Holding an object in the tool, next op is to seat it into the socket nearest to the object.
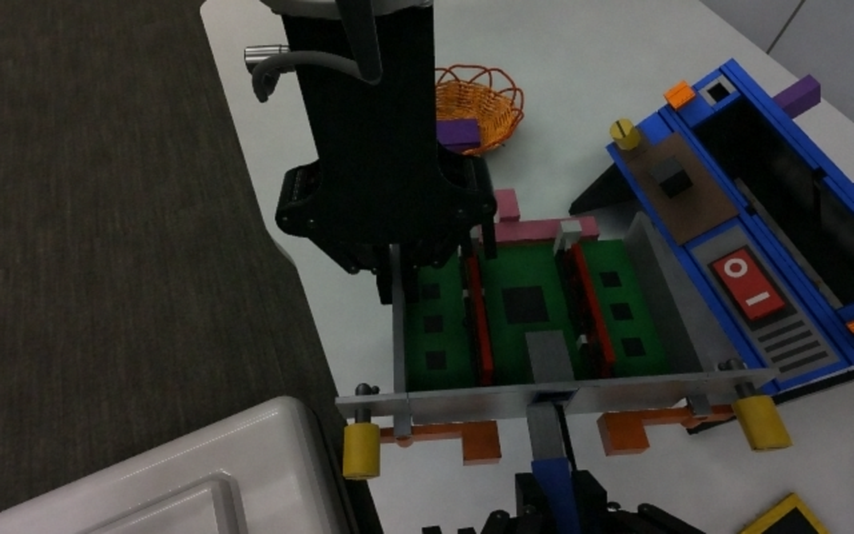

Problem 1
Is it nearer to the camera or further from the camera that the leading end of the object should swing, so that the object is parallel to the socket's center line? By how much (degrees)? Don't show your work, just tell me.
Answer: 1° nearer
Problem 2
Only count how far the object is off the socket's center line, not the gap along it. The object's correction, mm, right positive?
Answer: 6.3 mm
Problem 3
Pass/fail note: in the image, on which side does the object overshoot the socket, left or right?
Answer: Left
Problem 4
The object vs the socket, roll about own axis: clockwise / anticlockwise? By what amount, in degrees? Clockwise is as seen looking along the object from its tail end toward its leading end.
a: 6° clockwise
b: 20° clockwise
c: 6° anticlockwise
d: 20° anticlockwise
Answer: d
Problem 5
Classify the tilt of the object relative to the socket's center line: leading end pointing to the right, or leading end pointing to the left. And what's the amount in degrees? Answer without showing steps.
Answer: 1° right
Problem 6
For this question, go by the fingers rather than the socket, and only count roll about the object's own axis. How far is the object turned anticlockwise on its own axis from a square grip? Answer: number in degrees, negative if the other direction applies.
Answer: 20
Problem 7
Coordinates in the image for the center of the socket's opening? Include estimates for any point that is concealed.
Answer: (554, 396)
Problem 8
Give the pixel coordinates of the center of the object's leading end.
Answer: (540, 404)
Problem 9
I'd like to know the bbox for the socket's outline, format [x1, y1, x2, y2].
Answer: [536, 391, 572, 401]
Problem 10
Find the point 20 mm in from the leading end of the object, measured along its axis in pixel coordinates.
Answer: (549, 454)
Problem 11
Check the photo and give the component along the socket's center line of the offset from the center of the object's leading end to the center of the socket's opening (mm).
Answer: 2.6
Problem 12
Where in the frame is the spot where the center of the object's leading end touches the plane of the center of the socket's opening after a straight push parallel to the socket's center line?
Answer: (539, 398)
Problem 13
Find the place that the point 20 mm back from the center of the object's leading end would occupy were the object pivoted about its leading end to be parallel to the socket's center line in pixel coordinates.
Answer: (549, 454)
